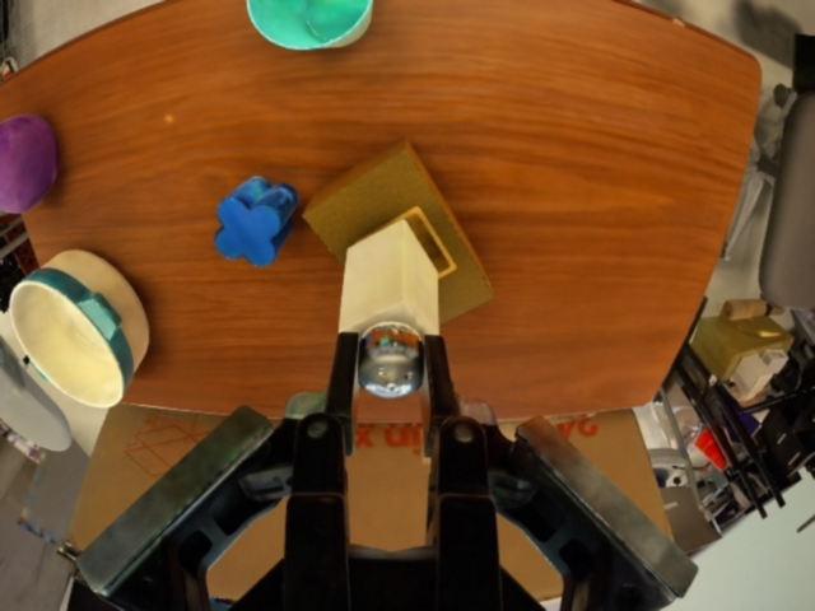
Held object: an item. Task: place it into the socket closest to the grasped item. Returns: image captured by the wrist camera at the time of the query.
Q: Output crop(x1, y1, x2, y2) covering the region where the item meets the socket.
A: crop(240, 120, 560, 440)
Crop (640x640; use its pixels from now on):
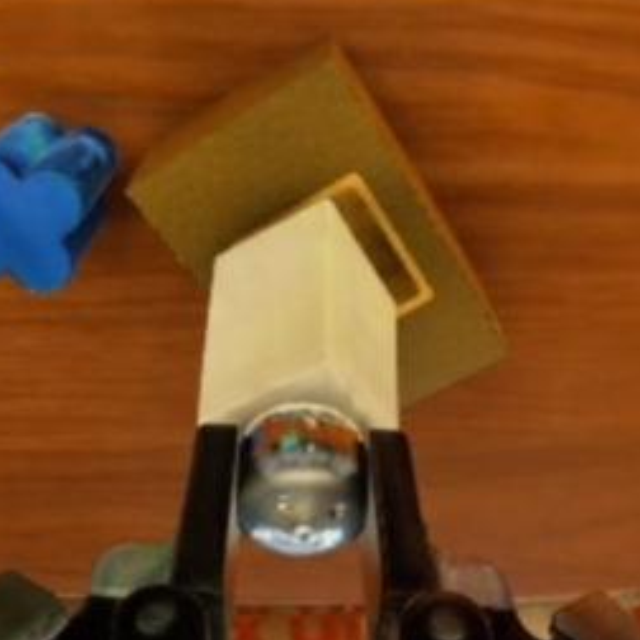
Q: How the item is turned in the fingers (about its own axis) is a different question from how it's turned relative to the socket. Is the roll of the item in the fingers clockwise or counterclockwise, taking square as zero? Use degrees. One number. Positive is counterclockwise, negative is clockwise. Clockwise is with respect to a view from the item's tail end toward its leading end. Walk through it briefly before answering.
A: Across its leading end, its midline runs from (251, 307) to (364, 251)
Square in the fingers, that would run from (241, 276) to (372, 283)
So it's rolled about 34° counterclockwise
So: 34
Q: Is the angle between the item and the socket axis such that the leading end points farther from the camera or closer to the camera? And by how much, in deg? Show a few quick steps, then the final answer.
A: If it were straight, the item would be seen about 27° from end-on
It's seen about 31° from end-on
Its tail end leans 31 - 27 = 4° farther from the camera, so its leading end points closer to the camera
So: closer, 4 degrees
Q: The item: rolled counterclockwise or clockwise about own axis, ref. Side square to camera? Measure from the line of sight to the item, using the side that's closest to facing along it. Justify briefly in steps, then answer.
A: Across its leading end, its midline runs from (251, 307) to (364, 251)
Square to the camera, that would run from (241, 278) to (372, 281)
So it's rolled about 32° counterclockwise
So: counterclockwise
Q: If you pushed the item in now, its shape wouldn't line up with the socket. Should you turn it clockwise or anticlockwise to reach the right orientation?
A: Turn it anticlockwise.
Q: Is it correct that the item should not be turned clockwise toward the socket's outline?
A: Yes
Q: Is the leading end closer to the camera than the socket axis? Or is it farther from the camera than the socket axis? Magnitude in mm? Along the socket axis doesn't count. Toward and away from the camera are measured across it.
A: closer, 3.7 mm
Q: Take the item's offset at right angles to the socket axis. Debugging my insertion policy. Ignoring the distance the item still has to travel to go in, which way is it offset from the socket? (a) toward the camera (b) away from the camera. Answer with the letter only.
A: a
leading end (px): (306, 280)
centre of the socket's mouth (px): (333, 271)
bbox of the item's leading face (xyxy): [212, 194, 397, 356]
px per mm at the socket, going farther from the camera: 3.5
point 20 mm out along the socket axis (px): (335, 309)
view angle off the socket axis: 27 degrees
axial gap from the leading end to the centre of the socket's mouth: 11.6 mm
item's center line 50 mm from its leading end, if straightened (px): (304, 403)
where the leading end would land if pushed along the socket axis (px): (307, 259)
